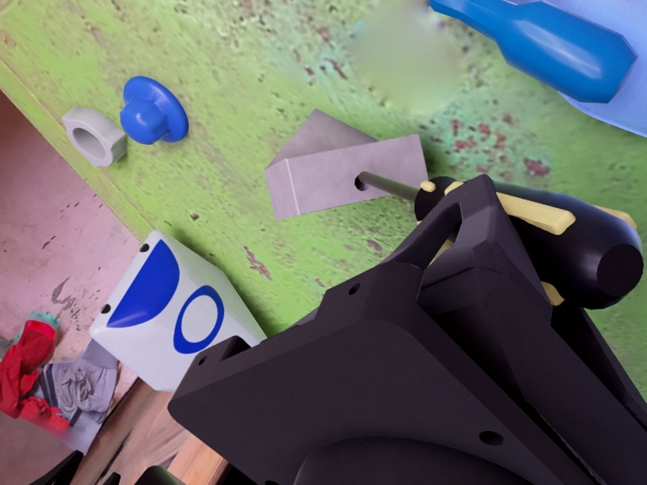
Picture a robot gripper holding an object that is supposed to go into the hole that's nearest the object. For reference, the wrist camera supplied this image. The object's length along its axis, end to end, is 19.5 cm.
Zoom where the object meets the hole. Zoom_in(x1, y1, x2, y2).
zoom_in(300, 120, 400, 220)
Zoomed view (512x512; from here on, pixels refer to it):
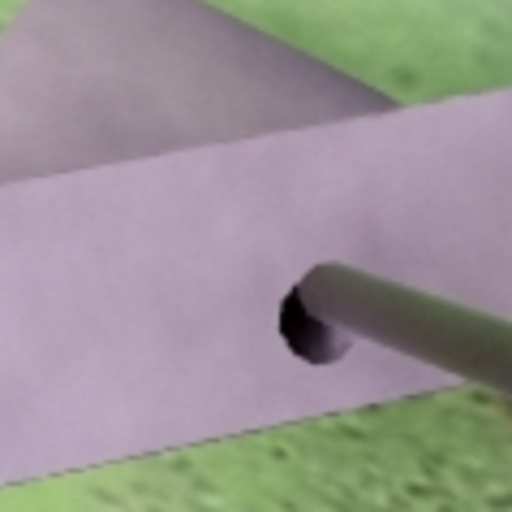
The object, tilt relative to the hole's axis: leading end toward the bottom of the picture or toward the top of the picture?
up
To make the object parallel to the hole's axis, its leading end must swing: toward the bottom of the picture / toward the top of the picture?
down
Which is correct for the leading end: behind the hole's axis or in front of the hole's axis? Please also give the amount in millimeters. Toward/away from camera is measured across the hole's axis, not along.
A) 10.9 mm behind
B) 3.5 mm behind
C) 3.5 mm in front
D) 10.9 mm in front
C
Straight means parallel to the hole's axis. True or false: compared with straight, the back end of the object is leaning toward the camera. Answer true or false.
true
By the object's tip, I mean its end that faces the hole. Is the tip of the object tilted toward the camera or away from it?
away
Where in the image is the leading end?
(298, 280)
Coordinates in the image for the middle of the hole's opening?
(318, 321)
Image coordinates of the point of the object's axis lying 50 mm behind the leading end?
(472, 345)
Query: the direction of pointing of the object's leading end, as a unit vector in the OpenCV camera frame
[-0.24, -0.21, 0.95]
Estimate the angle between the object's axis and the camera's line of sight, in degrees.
18 deg
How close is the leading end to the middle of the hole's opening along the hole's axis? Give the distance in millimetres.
6.0 mm
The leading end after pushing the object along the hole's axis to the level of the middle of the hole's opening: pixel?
(276, 288)
